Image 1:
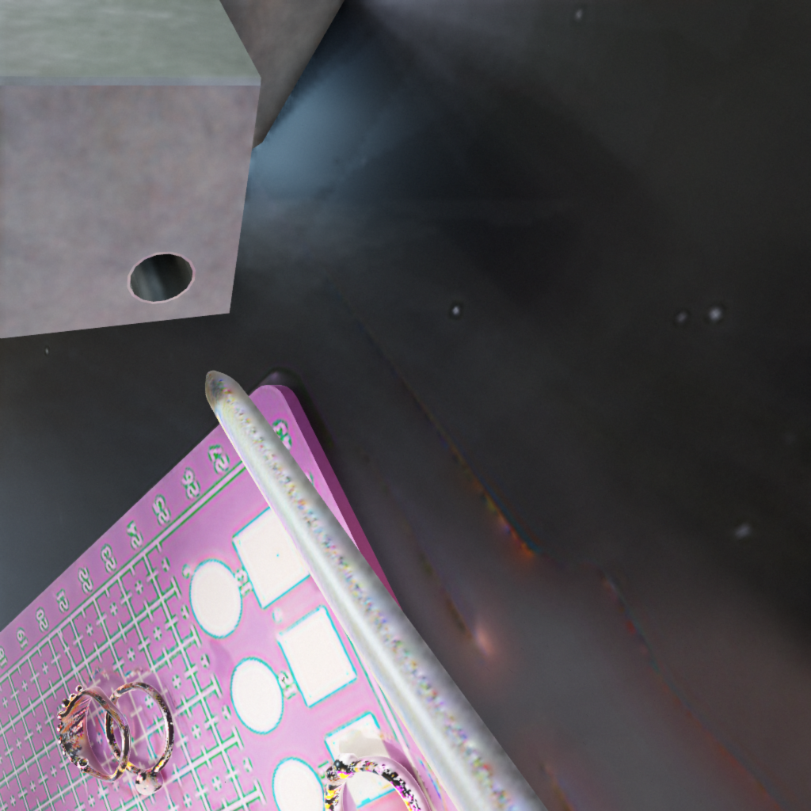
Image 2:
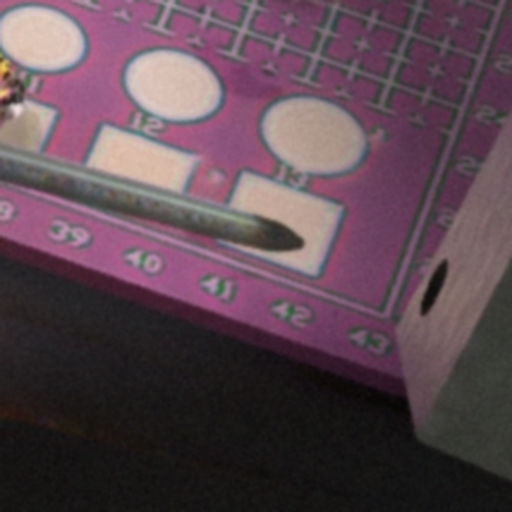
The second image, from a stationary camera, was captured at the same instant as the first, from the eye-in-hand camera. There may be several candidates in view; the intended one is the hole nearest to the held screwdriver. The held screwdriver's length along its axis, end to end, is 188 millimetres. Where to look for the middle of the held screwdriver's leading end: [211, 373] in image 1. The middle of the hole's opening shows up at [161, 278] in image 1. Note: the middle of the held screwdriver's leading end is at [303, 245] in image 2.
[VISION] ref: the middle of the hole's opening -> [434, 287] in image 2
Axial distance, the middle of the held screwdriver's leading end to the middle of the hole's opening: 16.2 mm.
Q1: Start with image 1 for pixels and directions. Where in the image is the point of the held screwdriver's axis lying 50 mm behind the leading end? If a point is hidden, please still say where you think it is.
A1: [434, 732]
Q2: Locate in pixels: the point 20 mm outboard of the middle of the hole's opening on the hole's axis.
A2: [206, 405]
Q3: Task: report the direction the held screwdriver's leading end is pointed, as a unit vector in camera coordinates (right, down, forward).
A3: [-0.46, -0.51, 0.72]
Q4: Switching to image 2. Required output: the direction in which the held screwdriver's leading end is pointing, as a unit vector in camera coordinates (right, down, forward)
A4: [0.86, 0.23, 0.46]
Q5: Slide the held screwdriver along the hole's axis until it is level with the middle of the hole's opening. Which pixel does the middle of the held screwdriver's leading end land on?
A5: [428, 300]
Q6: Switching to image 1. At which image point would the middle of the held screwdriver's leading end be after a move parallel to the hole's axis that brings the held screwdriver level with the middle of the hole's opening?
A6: [174, 273]
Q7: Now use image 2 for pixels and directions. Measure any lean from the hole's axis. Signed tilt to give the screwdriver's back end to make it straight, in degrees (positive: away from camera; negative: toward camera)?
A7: +17°
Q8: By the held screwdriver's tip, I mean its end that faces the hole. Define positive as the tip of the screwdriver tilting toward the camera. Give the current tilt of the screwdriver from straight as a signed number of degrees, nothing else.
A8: -17
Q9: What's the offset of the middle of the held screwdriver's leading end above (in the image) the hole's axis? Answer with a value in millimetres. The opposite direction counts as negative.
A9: -1.6
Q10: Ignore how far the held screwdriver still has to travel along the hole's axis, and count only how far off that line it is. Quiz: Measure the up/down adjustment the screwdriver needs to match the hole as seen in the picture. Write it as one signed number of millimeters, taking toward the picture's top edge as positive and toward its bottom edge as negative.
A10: +1.6 mm
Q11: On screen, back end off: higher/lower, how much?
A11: Lower, 7°
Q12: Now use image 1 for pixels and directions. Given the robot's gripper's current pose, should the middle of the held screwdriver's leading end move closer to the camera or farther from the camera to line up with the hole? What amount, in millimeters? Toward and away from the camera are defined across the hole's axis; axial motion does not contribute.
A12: farther, 0.1 mm
